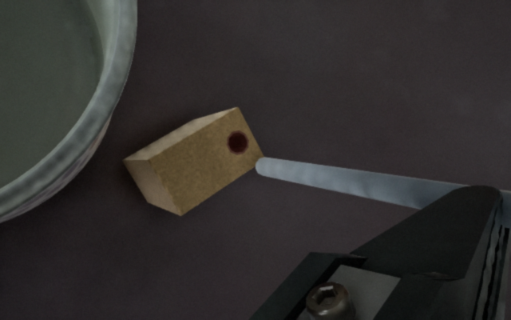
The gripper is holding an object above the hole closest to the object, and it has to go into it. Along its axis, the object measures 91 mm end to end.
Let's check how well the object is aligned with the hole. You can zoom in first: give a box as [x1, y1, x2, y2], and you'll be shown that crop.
[200, 130, 320, 250]
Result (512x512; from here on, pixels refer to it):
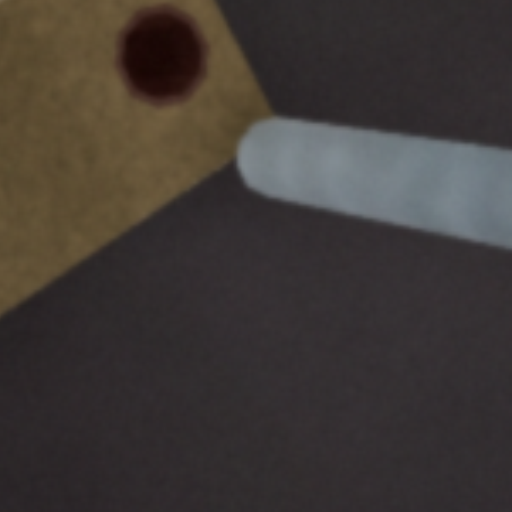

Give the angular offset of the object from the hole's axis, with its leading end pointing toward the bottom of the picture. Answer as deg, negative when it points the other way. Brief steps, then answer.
Leading end at (266, 155)
30 mm back along its center line: (499, 197)
If it were straight, that would be at (476, 159)
The difference has a component of 38.8 px toward the bottom of the picture
At about 15.12 px/mm, that's 38.8 / 15.12 = 2.6 mm
Its rear end leans asin(2.6 / 30) = 5° that way, so its leading end points toward the top of the picture
Final answer: -5

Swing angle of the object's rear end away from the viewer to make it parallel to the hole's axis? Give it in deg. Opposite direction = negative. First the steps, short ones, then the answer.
If it were straight, the object would be seen about 28° from end-on
It's seen about 32° from end-on
Its rear end leans 32 - 28 = 4° away from the viewer, so its leading end points toward the viewer
Final answer: -4

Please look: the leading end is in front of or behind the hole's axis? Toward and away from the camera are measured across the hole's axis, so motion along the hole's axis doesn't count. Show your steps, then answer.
Leading end at (266, 155), hole at (162, 55)
Gap along the axis ≈ 0.9 mm
Pushed straight in, it lands at (261, 155)
Its miss has a component of 94.9 px away from the viewer
Scale that way ≈ 11.11 px/mm
Offset = 94.9 / 11.11 = 8.5 mm
Final answer: Behind

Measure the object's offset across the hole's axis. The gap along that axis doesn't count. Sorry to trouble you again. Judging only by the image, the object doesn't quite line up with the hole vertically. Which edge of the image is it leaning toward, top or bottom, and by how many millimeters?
Bottom, 8.3 mm

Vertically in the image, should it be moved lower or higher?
Higher
